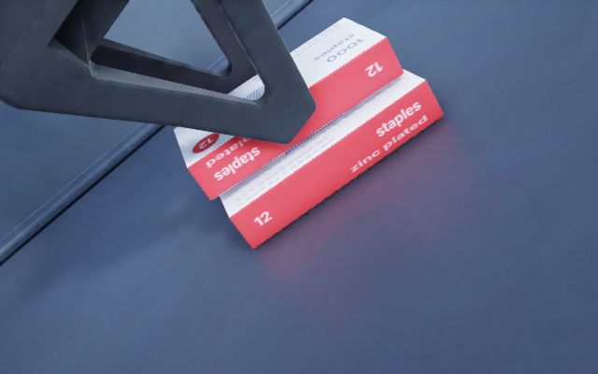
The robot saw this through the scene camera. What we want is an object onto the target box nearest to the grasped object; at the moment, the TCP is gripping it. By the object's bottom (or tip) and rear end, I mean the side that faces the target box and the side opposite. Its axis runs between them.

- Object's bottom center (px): x=292, y=119
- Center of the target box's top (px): x=309, y=130
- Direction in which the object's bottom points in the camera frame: [0.48, 0.75, 0.46]
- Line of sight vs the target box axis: 67.6°
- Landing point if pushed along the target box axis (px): x=296, y=125
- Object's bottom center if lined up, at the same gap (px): x=305, y=123
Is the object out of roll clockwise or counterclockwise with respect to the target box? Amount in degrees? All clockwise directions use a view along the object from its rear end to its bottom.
Clockwise, 0.7°
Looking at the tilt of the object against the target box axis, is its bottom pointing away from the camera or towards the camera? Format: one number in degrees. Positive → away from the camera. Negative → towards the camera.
1.3
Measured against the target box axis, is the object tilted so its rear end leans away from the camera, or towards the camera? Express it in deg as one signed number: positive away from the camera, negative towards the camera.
-1.3
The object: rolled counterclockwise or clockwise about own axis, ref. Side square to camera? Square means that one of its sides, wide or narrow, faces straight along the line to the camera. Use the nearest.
Counterclockwise
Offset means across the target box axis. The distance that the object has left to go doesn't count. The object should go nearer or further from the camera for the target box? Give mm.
Nearer, 9 mm.
